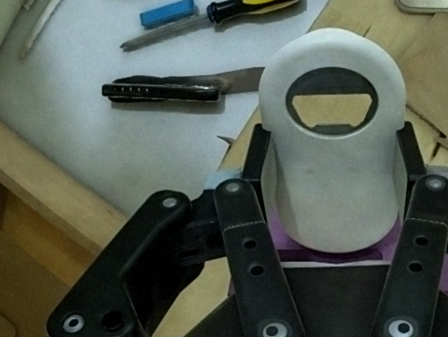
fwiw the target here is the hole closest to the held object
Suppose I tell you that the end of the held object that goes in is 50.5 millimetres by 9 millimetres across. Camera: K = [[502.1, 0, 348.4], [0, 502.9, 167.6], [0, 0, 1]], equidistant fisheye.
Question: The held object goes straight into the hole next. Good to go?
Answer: No. Swing the held object's rear end 3 degrees further from the camera, pivoting on its leading end. Move the held object 7.2 mm to the left and 4.8 mm nearer to the camera. Then slide it straight in.
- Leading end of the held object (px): x=338, y=248
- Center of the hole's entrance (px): x=323, y=258
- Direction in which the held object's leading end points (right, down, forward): [0.02, 0.74, 0.67]
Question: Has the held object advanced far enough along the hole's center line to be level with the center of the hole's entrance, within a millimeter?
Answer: Yes
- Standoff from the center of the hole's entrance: 0.4 mm
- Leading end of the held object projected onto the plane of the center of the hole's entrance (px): x=338, y=249
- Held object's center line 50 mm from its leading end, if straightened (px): x=334, y=159
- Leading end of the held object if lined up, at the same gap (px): x=322, y=258
